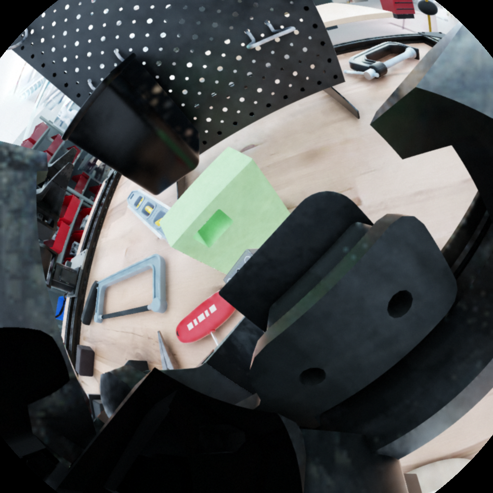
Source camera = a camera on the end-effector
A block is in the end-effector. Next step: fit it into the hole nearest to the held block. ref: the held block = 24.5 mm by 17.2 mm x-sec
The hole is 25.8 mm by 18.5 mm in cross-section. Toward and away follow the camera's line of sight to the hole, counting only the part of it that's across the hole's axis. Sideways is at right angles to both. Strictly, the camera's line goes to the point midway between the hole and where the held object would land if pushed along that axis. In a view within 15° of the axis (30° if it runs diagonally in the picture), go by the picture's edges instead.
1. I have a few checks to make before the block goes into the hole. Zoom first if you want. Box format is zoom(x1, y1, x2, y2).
zoom(150, 160, 290, 300)
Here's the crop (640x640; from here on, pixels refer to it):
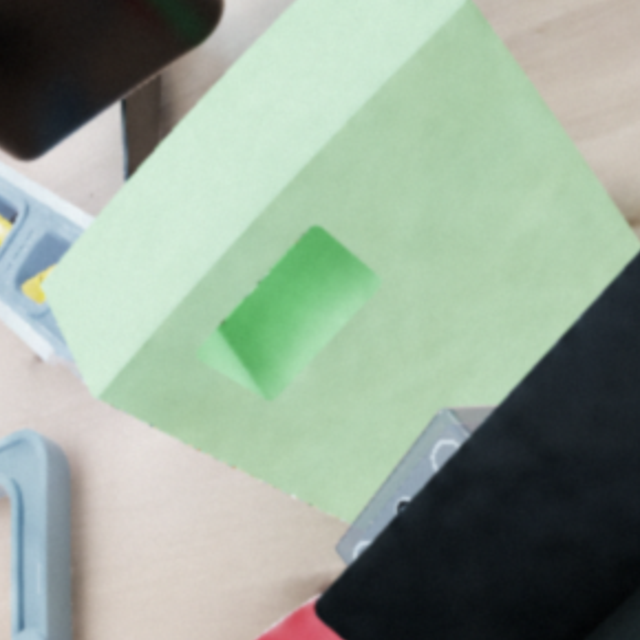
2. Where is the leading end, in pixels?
(424, 473)
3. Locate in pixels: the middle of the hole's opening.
(291, 317)
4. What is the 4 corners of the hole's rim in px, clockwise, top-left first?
(314, 221), (385, 281), (271, 403), (192, 355)
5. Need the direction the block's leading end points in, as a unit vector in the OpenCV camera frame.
[-0.60, -0.69, 0.41]
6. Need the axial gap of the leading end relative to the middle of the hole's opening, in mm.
37 mm
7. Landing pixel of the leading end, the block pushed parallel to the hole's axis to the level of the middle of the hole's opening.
(292, 313)
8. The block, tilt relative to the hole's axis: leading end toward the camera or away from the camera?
Toward
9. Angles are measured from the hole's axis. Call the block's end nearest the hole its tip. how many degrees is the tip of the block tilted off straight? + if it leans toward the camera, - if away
+13.2°
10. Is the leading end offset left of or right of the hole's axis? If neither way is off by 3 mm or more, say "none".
none
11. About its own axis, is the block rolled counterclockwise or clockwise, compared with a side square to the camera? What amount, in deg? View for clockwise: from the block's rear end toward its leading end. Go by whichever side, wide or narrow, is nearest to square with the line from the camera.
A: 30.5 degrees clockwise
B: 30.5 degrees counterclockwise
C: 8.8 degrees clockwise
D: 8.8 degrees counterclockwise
B
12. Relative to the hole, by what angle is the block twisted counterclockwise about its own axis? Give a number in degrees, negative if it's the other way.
19.7
